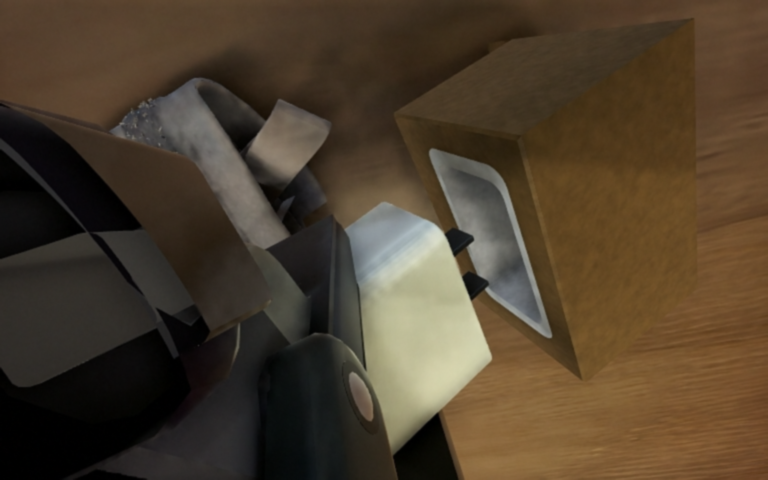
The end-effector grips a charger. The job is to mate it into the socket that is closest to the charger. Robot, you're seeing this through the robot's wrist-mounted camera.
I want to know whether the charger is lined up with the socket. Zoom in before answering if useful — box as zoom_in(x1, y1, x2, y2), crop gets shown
zoom_in(300, 80, 610, 390)
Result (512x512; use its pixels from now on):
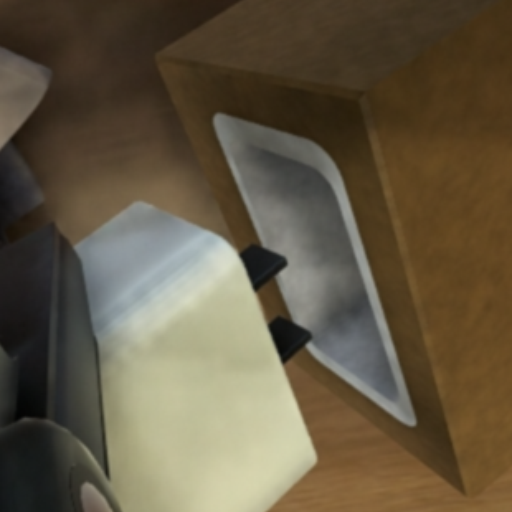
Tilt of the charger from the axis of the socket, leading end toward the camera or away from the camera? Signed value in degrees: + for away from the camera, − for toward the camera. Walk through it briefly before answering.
If it were straight, the charger would be seen about 72° from end-on
It's seen about 65° from end-on
Its tail end leans 72 - 65 = 7° toward the camera, so its leading end points away from the camera
=> 7
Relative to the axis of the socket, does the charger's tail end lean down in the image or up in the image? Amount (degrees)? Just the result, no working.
down, 4°
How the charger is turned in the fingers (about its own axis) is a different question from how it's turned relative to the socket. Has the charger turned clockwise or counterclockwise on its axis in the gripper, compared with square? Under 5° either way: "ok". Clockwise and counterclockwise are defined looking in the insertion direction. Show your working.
Across its leading end, its midline runs from (269, 248) to (297, 329)
Square in the fingers, that would run from (263, 246) to (302, 332)
So it's rolled about 8° clockwise
=> clockwise
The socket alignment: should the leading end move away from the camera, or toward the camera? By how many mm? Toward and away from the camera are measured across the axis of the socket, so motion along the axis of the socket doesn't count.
away, 2.3 mm
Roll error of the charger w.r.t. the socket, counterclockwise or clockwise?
clockwise
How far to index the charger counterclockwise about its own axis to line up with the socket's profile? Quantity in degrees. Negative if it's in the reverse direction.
2
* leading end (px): (283, 291)
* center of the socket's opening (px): (315, 275)
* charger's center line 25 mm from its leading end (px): (132, 419)
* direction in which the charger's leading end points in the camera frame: [0.76, -0.58, 0.28]
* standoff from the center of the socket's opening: 5.5 mm
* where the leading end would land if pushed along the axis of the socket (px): (317, 266)
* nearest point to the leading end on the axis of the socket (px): (282, 298)
